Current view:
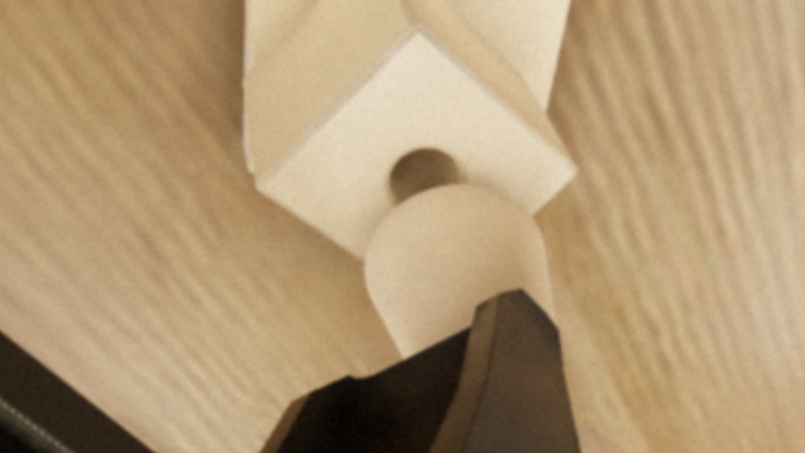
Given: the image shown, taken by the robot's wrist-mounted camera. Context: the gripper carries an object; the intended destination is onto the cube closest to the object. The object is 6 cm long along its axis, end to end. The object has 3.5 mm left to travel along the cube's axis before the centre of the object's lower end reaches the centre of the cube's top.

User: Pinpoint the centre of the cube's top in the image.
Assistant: (426, 181)
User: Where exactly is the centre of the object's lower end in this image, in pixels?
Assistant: (456, 265)
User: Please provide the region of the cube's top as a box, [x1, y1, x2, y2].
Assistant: [250, 20, 582, 310]
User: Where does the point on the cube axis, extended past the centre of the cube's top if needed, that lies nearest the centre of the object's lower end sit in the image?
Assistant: (431, 196)
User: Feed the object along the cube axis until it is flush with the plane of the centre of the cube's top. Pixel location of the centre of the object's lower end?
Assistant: (451, 250)
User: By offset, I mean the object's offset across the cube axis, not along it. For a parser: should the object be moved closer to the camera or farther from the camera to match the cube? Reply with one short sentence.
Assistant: It should be moved closer to the camera.
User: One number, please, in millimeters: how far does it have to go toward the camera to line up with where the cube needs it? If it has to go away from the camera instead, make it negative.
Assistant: +12 mm
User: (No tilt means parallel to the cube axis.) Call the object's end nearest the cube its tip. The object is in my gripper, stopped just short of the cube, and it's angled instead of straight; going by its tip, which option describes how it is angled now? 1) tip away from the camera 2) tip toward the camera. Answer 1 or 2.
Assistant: 1
